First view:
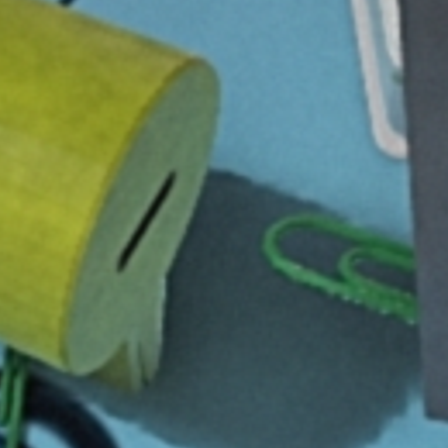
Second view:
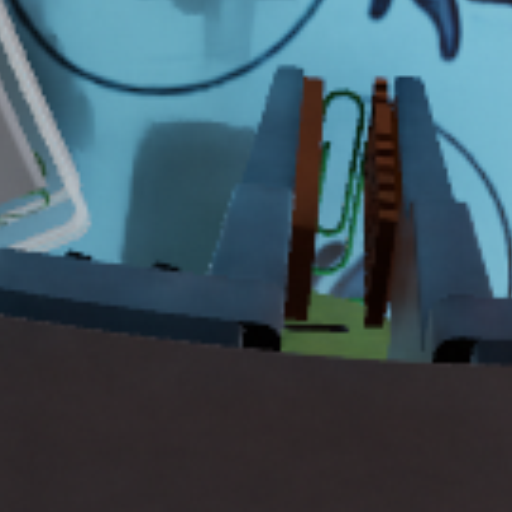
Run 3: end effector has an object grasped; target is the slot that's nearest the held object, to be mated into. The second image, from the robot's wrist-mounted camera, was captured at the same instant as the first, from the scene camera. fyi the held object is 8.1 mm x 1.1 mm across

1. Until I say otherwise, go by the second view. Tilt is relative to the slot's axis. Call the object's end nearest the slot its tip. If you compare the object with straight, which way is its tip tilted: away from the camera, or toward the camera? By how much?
Away from the camera, 3 degrees
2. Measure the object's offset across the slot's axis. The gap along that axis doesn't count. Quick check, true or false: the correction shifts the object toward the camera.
False
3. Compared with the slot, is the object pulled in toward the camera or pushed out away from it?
Pulled in
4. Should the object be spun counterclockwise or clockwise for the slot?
Counterclockwise
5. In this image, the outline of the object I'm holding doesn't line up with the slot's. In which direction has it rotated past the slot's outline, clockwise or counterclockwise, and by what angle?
Clockwise, 18°.
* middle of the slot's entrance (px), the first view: (146, 221)
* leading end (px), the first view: (266, 232)
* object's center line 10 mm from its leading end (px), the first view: (382, 273)
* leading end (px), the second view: (319, 275)
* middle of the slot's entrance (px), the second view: (315, 327)
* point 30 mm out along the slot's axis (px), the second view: (348, 145)
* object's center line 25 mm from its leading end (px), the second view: (346, 118)
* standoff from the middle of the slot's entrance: 1.0 cm
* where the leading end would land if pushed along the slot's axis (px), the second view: (308, 334)
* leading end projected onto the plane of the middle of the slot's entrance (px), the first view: (156, 187)
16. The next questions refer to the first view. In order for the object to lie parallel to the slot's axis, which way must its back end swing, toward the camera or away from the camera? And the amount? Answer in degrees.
away, 2°
